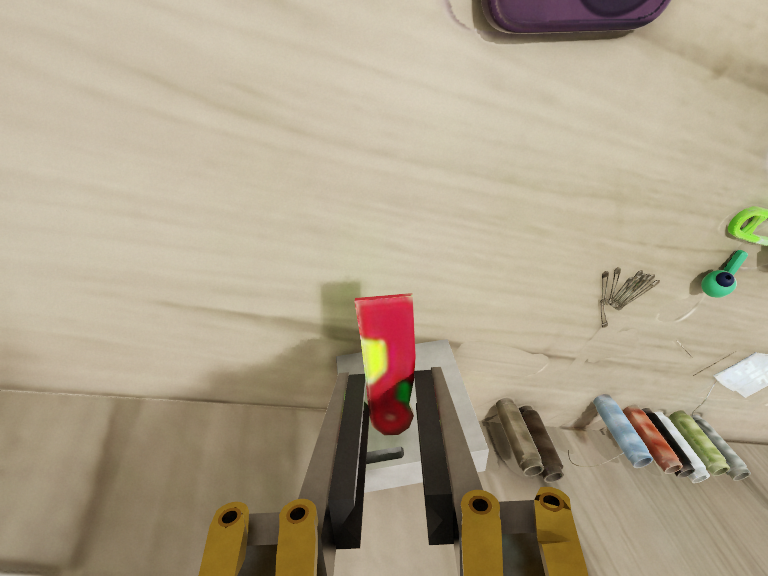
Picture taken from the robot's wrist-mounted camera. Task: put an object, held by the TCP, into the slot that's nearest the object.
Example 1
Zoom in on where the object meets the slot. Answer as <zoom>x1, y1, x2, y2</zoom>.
<zoom>250, 250, 510, 510</zoom>
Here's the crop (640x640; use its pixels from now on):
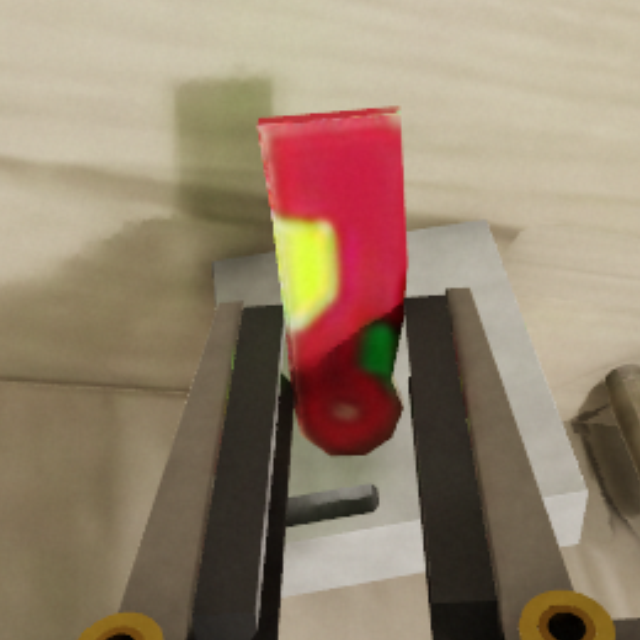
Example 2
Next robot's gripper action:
Swing the object's back end 15 deg closer to the camera, pivoting on its leading end. Shift the object 6.2 mm left and 3.3 mm farther from the camera. Then guide it straight in.
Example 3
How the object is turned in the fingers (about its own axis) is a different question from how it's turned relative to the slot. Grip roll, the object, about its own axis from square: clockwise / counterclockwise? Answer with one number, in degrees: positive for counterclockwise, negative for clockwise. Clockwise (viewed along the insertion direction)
6
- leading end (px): (352, 451)
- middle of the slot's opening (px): (326, 505)
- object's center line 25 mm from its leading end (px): (344, 345)
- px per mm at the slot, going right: 4.8
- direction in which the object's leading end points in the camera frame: [0.07, 0.91, 0.41]
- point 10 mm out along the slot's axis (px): (323, 479)
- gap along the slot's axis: 24.2 mm
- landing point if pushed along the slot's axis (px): (357, 517)
